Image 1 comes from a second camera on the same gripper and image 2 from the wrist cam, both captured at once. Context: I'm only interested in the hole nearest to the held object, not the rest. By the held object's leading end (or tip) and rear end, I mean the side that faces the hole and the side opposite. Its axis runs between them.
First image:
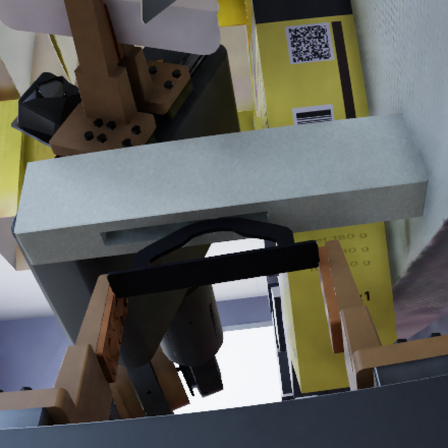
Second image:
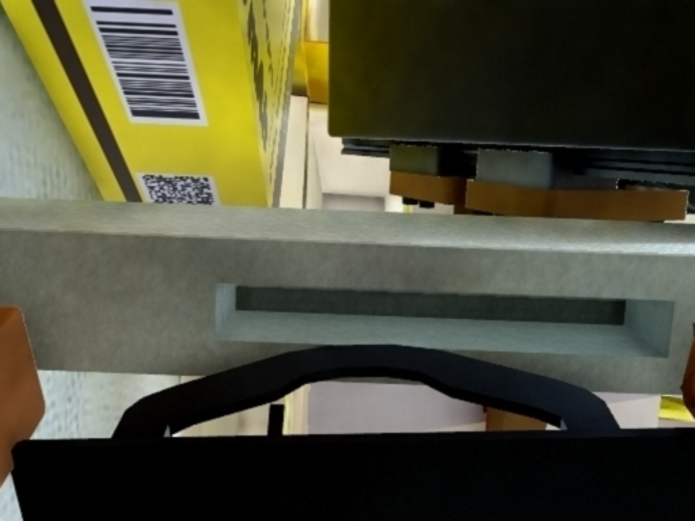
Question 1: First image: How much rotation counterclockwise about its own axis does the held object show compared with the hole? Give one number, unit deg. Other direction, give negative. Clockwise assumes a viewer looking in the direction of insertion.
3.4

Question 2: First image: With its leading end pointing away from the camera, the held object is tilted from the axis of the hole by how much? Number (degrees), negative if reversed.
11.8

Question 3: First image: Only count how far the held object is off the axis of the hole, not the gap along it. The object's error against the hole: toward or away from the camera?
Toward

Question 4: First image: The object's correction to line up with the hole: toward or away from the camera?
Away

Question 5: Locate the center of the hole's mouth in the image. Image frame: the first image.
(184, 229)

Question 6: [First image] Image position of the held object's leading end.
(212, 220)

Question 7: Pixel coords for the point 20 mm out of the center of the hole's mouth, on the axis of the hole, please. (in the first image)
(185, 278)

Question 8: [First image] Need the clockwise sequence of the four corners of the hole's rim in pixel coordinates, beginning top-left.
(99, 232), (267, 211), (269, 225), (105, 246)

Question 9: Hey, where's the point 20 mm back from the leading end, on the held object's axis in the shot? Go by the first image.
(212, 261)

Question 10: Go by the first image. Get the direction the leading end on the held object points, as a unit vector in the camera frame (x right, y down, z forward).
[-0.04, -0.61, 0.79]

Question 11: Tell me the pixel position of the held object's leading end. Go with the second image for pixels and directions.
(362, 349)

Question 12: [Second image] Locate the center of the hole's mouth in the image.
(443, 320)

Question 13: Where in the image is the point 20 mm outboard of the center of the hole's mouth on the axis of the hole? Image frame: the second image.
(468, 376)

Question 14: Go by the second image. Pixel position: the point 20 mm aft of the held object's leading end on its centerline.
(365, 453)

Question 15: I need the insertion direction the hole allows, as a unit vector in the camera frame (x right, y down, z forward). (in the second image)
[0.01, -0.18, 0.98]

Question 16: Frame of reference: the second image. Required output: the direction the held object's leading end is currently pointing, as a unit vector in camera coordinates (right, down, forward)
[0.00, -0.38, 0.92]

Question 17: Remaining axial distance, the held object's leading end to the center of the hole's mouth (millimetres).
1 mm

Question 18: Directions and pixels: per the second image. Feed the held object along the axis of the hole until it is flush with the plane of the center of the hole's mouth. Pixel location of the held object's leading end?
(361, 346)

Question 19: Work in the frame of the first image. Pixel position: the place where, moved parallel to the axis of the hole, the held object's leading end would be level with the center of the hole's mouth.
(212, 218)

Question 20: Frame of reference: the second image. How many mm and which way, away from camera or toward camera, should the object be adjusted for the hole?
1 mm toward the camera.

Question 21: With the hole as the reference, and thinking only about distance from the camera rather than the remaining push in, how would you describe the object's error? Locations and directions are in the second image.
Further from the camera than the target

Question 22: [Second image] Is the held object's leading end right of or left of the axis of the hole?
left
